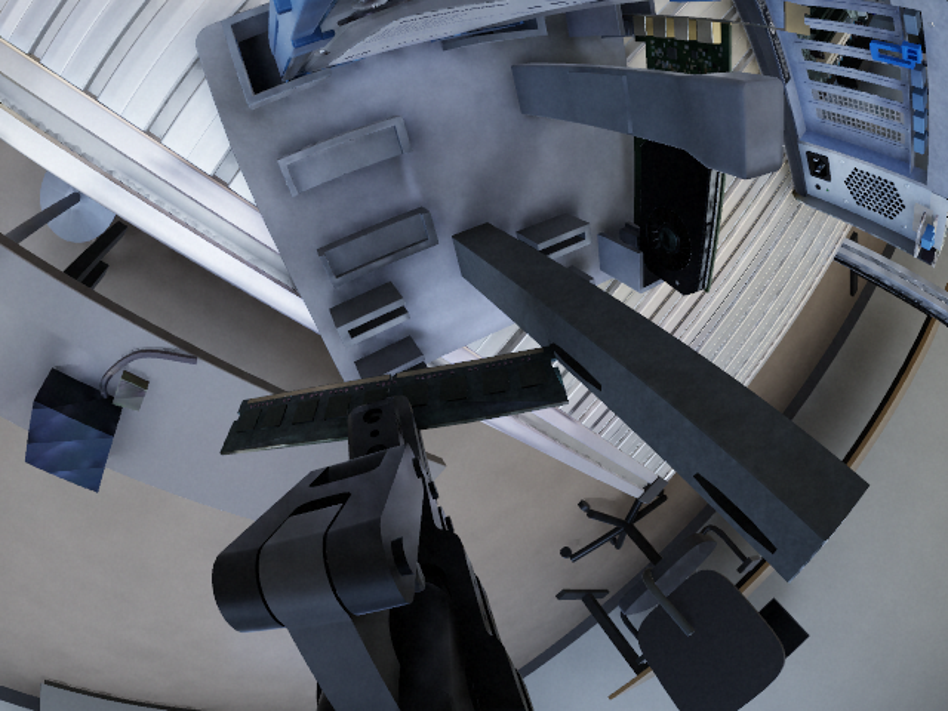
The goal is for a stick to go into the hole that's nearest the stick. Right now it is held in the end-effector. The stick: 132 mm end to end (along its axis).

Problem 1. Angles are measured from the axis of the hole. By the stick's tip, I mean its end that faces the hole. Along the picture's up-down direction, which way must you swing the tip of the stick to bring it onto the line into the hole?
Upward
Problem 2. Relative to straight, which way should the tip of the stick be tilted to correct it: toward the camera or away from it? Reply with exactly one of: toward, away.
away
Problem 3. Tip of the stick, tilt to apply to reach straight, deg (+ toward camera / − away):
-16°
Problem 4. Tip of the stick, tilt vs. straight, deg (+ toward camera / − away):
16°
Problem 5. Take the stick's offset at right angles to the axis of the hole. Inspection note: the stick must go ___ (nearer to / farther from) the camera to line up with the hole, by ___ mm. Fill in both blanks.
Farther from, 4.0 mm
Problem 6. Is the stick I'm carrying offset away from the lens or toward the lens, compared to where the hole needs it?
It's offset toward the lens.
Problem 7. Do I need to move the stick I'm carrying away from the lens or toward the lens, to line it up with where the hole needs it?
I need to move it away from the lens.
